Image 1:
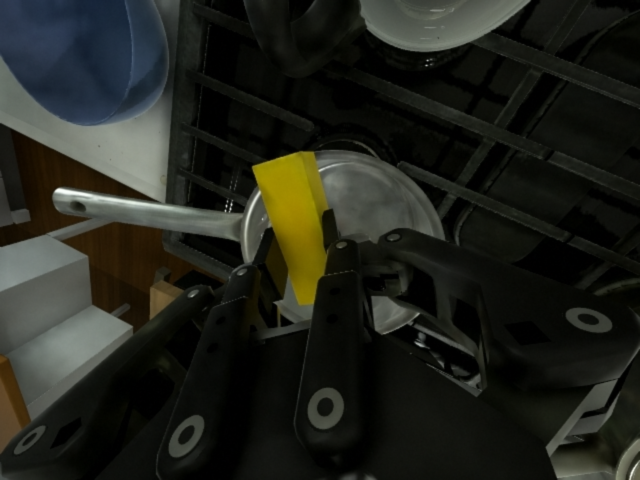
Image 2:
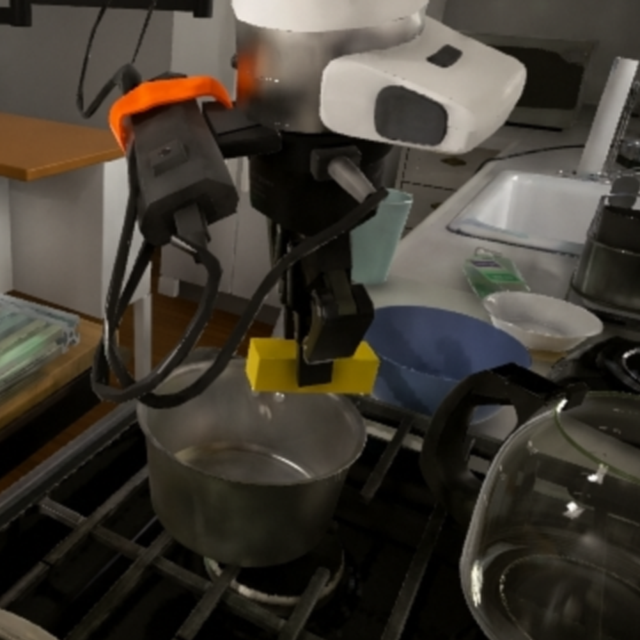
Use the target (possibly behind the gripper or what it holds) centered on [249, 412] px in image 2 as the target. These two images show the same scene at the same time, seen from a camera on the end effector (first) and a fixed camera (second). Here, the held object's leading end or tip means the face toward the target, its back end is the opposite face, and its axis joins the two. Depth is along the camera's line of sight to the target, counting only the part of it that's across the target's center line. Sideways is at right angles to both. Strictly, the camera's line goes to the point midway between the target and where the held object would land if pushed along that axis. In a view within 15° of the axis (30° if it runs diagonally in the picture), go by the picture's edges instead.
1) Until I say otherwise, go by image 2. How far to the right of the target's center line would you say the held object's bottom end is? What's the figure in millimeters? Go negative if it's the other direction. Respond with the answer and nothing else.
+35.7
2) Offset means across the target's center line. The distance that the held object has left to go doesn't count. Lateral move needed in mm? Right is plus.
-35.7 mm
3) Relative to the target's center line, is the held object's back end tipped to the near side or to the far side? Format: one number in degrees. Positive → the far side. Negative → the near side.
-2
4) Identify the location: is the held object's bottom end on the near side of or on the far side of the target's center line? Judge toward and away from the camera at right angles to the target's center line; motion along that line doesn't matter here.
Far side
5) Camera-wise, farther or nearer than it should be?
Farther
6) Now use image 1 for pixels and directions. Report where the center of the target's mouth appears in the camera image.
(332, 259)
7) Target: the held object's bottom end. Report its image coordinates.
(311, 223)
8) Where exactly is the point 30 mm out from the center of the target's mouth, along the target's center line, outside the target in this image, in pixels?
(323, 280)
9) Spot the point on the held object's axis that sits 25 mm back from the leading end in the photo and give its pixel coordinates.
(300, 237)
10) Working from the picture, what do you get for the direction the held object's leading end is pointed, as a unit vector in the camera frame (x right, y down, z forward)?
[0.21, -0.34, 0.92]
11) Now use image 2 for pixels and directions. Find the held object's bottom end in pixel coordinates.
(307, 382)
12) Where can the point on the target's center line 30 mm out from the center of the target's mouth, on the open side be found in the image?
(253, 374)
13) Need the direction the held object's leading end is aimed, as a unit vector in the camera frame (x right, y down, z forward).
[-0.08, 0.89, 0.44]
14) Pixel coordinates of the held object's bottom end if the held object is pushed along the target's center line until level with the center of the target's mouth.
(302, 413)
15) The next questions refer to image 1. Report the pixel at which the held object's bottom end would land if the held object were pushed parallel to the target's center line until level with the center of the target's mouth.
(321, 212)
